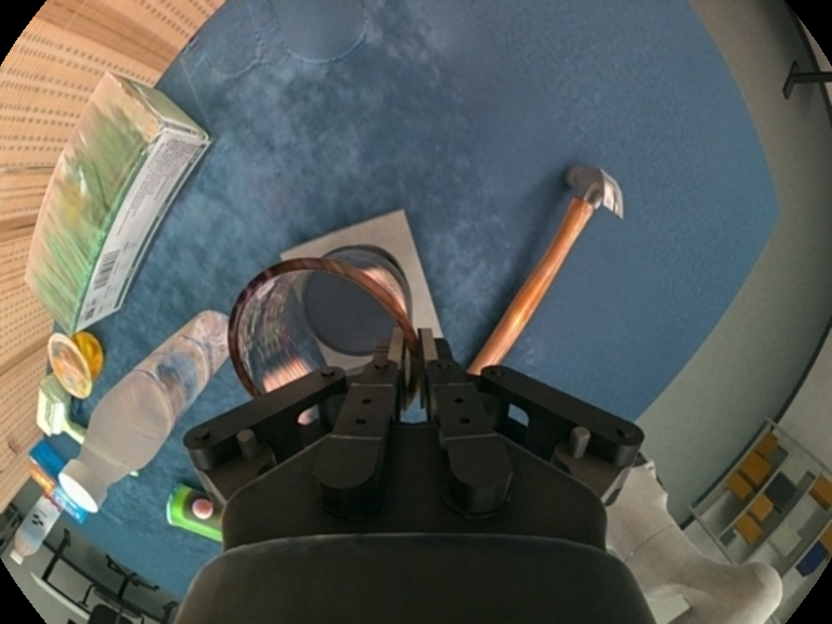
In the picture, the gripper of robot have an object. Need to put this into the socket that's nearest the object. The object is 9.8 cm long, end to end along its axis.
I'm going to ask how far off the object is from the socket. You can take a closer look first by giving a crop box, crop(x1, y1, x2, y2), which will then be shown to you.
crop(250, 190, 480, 420)
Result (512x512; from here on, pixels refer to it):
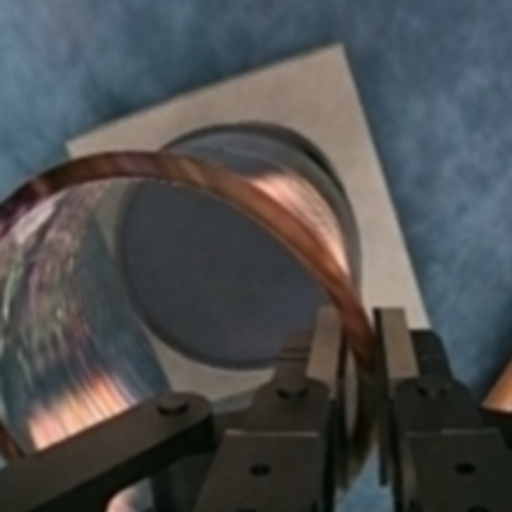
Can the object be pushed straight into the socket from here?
No. Tilt the object's rear end 8° right, pivoting on its leading end. Move the object 3.2 mm right and 8.0 mm farther from the camera. Then guide it straight in.
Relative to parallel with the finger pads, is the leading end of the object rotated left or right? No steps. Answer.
right
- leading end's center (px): (236, 251)
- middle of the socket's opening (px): (249, 224)
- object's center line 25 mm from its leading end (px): (219, 274)
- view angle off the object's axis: 19°
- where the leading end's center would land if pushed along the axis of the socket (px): (245, 204)
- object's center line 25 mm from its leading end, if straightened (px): (231, 278)
